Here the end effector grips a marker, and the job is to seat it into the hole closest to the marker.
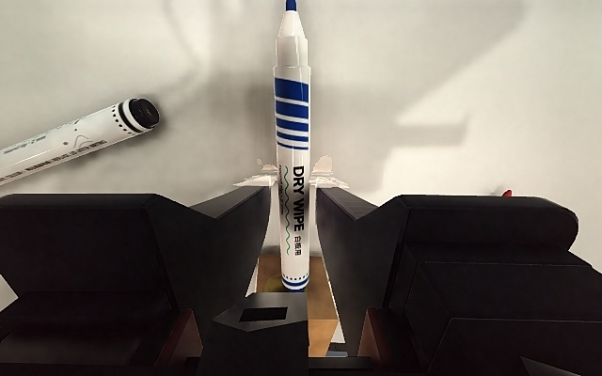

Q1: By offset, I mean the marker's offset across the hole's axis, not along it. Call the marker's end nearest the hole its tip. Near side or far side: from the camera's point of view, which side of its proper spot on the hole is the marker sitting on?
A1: Far side
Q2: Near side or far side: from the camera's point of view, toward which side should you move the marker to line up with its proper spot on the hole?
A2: Near side
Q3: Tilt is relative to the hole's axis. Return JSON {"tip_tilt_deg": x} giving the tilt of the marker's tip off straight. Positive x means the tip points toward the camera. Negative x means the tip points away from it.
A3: {"tip_tilt_deg": 3.0}
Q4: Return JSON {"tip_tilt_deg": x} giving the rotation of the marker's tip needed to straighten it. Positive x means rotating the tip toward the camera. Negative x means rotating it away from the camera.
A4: {"tip_tilt_deg": -3.0}
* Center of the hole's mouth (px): [286, 290]
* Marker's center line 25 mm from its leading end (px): [294, 249]
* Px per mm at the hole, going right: 1.7
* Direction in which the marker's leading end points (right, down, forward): [0.00, 0.93, 0.37]
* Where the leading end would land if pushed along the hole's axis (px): [294, 290]
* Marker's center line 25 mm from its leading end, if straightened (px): [303, 252]
